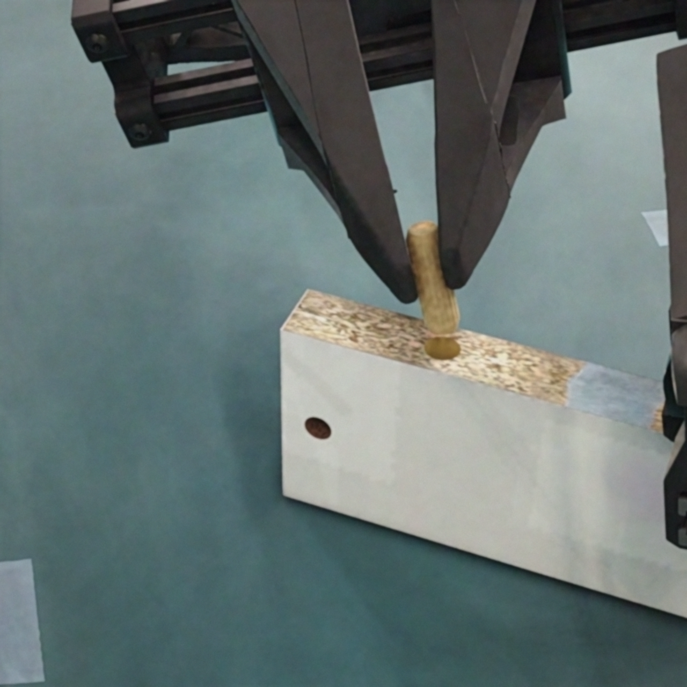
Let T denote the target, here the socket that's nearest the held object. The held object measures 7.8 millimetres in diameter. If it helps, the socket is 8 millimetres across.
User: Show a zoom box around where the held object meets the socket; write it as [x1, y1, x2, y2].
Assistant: [320, 180, 540, 400]
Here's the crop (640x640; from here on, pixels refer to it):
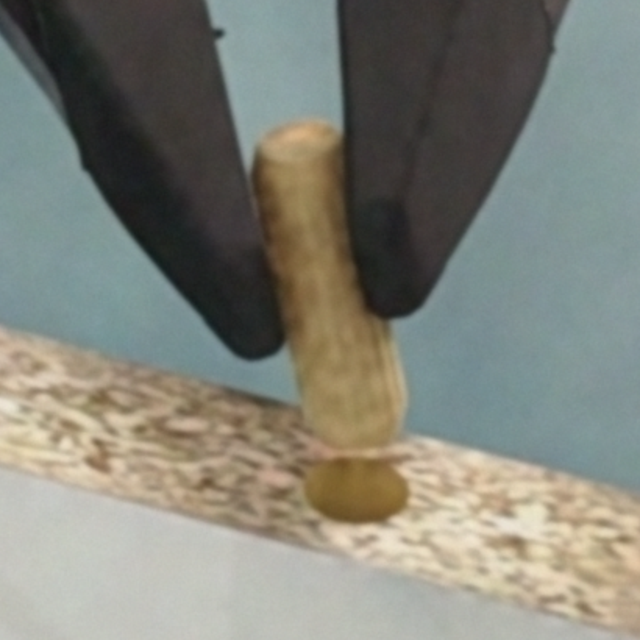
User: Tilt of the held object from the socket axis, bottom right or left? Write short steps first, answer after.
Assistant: Bottom at [360, 432]
20 mm back along its center line: [309, 197]
If it were straight, that would be at [380, 219]
The difference has a component of 74.0 px left
At about 14.01 px/mm, that's 74.0 / 14.01 = 5.3 mm
Its top leans asin(5.3 / 20) = 15° that way, so its bottom points right
=> right
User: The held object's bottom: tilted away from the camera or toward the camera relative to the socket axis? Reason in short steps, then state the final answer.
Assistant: If it were straight, the held object would be seen about 50° from end-on
It's seen about 60° from end-on
Its top leans 60 - 50 = 10° away from the camera, so its bottom points toward the camera
=> toward
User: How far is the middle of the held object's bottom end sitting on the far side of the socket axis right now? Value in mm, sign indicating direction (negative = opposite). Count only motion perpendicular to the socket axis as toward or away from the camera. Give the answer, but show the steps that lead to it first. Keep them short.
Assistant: Bottom at [360, 432], socket at [356, 491]
Gap along the axis ≈ 4.2 mm
Pushed straight in, it lands at [356, 475]
Its miss has a component of 15.9 px away from the camera
Scale that way ≈ 8.81 px/mm
Offset = 15.9 / 8.81 = 1.8 mm
=> 1.8
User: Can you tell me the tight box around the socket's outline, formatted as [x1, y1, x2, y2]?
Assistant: [302, 455, 410, 527]
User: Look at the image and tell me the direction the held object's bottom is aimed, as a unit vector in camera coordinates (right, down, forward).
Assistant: [0.22, 0.84, 0.50]
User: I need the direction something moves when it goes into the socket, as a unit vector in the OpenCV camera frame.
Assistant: [-0.03, 0.75, 0.66]
